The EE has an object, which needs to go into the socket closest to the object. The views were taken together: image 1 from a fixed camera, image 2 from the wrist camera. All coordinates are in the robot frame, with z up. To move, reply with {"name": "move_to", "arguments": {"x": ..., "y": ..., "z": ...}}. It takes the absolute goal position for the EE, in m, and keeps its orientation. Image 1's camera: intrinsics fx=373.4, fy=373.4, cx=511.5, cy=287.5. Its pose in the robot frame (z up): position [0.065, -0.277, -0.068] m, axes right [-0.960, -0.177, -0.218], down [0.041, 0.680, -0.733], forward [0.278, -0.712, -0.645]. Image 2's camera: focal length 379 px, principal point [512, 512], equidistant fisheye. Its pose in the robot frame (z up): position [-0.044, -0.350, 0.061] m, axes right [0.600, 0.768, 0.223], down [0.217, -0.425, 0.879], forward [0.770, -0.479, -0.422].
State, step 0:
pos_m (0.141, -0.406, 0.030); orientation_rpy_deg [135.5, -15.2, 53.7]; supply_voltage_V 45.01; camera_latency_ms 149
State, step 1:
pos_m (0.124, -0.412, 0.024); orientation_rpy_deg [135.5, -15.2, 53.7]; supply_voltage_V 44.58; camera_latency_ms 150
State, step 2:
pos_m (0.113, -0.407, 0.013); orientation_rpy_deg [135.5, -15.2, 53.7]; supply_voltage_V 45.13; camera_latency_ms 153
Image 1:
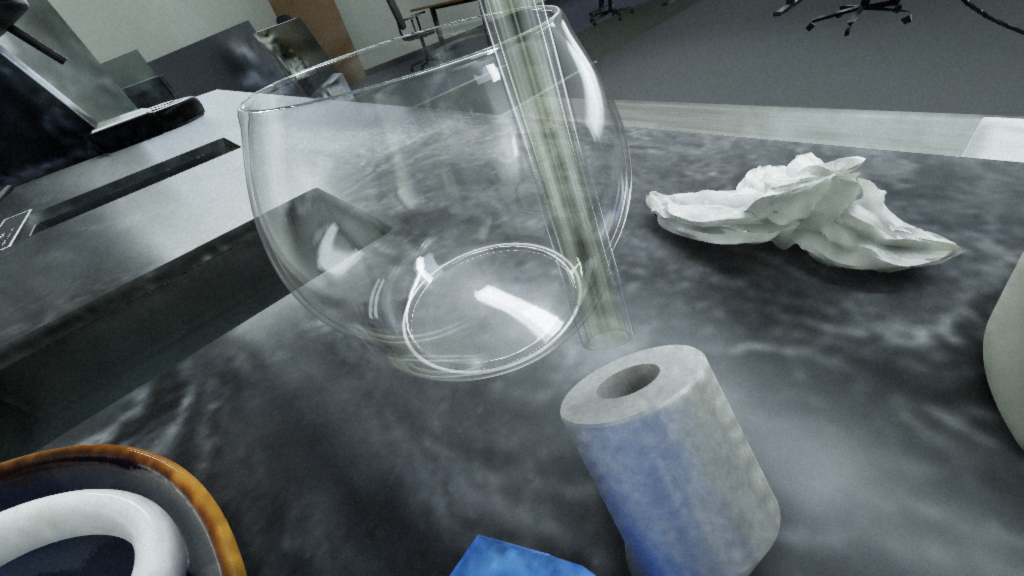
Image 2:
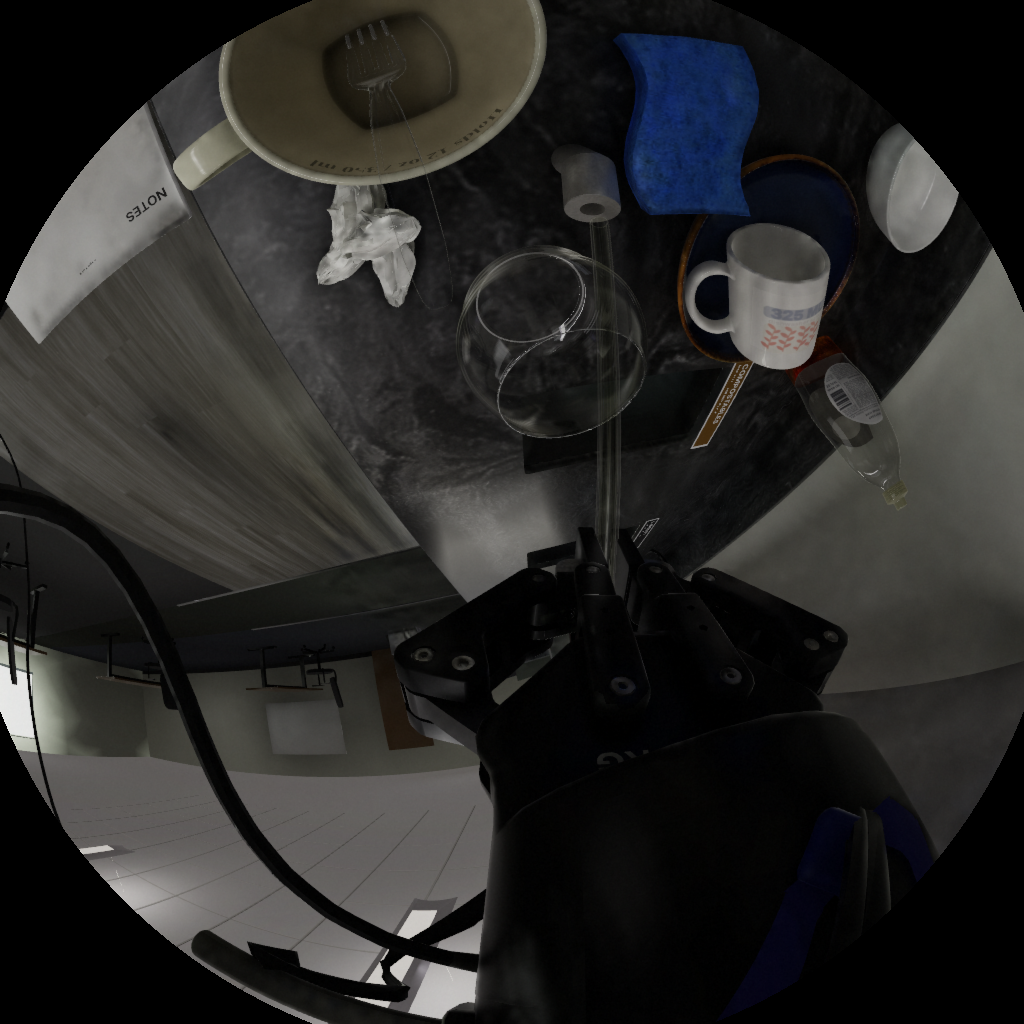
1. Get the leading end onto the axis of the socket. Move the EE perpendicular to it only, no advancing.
{"name": "move_to", "arguments": {"x": 0.114, "y": -0.410, "z": 0.011}}
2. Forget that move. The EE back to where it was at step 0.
{"name": "move_to", "arguments": {"x": 0.141, "y": -0.406, "z": 0.030}}
